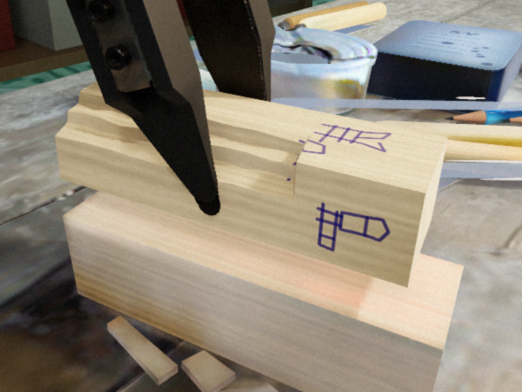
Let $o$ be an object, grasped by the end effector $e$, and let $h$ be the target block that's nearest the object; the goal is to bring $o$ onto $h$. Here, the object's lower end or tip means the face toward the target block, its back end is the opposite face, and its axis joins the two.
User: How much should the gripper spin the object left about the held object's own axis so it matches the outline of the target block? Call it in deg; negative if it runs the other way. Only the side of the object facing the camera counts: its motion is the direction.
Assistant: 0

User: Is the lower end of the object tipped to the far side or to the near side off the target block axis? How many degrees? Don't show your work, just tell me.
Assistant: 0°

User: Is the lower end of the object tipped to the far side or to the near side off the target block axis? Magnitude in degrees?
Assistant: 0°

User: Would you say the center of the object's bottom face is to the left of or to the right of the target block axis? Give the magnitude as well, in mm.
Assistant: left, 4 mm

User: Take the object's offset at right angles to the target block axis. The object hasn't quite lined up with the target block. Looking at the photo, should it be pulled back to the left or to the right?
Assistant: It should be pulled back to the right.

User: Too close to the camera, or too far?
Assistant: Too far.

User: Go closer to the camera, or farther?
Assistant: Closer.

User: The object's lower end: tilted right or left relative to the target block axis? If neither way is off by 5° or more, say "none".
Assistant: none
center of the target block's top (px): (249, 238)
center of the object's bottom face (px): (235, 198)
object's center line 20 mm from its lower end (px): (236, 132)
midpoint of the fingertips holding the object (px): (239, 183)
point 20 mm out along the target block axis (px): (250, 176)
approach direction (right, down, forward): [0.00, 0.90, 0.44]
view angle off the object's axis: 58°

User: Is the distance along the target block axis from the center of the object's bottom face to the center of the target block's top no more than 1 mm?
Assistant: no
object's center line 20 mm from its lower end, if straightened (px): (235, 132)
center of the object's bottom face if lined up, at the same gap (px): (249, 207)
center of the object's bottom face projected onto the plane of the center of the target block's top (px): (234, 228)
